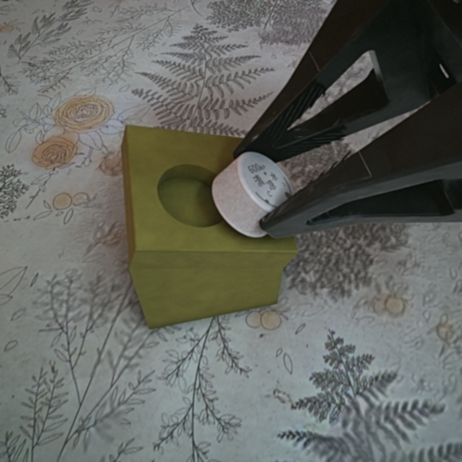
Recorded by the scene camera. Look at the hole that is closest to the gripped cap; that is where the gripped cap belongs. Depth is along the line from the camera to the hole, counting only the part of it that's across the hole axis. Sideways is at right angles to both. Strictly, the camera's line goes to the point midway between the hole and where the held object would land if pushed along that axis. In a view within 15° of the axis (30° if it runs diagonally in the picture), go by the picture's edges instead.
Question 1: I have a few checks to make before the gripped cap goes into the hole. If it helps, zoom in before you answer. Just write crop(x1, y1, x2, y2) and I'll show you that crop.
crop(80, 110, 320, 350)
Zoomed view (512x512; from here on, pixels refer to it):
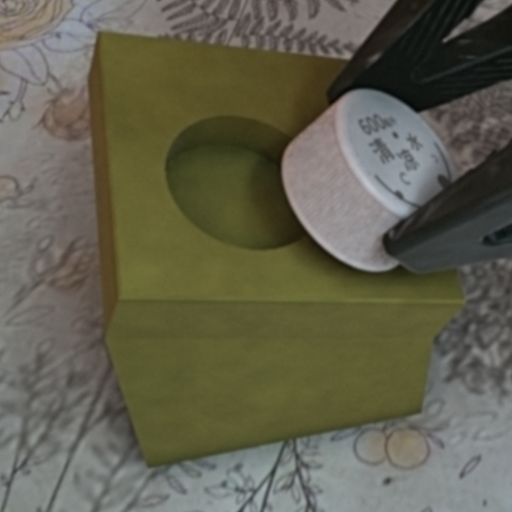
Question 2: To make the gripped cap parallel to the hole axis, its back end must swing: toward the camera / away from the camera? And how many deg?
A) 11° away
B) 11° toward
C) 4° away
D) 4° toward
B
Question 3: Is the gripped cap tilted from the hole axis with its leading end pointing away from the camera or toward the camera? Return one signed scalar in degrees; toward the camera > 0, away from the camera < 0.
11
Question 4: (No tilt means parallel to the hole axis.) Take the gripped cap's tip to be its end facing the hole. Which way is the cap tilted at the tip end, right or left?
Left
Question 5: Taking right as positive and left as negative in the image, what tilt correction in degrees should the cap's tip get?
15°
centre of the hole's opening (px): [246, 180]
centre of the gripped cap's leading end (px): [347, 201]
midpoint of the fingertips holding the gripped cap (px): [367, 182]
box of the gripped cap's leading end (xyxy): [281, 134, 408, 271]
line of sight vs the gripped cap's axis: 55°
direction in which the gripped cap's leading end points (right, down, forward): [-0.60, 0.49, 0.62]
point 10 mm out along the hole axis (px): [261, 146]
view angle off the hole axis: 40°
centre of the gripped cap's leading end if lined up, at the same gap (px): [255, 160]
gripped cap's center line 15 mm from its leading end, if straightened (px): [378, 150]
